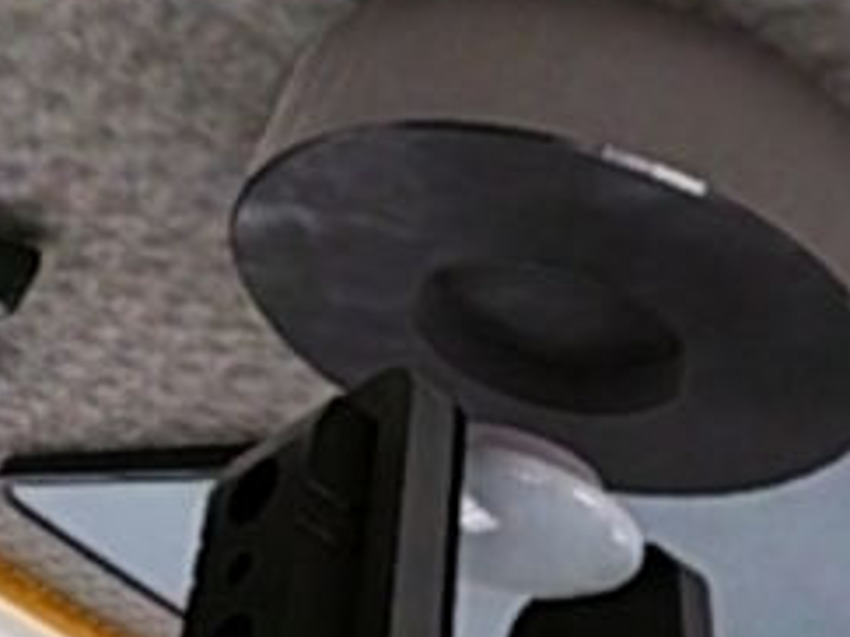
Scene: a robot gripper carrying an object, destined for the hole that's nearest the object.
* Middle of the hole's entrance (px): (547, 343)
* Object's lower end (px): (507, 473)
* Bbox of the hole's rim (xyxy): [410, 259, 688, 415]
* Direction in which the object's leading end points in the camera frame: [0.25, -0.75, 0.61]
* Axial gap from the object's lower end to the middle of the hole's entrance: 17.1 mm
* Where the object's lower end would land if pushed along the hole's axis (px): (551, 328)
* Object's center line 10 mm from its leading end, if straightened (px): (479, 563)
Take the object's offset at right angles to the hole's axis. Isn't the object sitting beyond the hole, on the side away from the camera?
No
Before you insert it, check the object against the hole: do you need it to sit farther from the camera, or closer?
Farther
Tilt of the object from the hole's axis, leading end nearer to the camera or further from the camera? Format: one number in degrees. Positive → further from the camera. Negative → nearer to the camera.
1.6
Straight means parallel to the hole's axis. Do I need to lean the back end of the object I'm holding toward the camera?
No.
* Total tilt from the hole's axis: 1.6°
